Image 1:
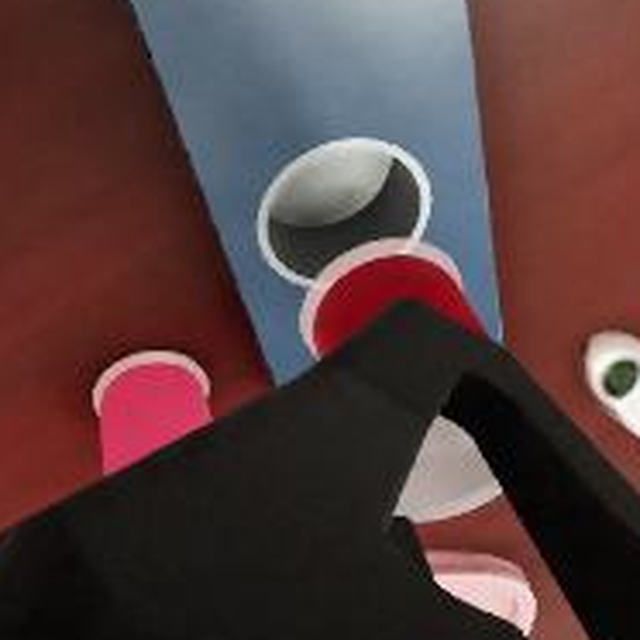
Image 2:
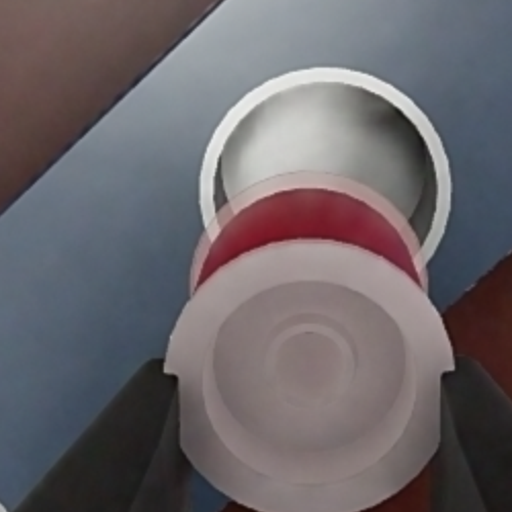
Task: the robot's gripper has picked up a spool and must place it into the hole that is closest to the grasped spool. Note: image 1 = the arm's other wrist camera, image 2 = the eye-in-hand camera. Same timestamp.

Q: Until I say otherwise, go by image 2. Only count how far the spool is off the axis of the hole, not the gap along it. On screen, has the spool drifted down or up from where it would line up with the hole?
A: Down
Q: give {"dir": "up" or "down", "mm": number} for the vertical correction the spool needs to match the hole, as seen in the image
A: {"dir": "up", "mm": 3.5}
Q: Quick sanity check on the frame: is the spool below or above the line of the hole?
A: Below
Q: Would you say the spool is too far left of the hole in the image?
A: Yes
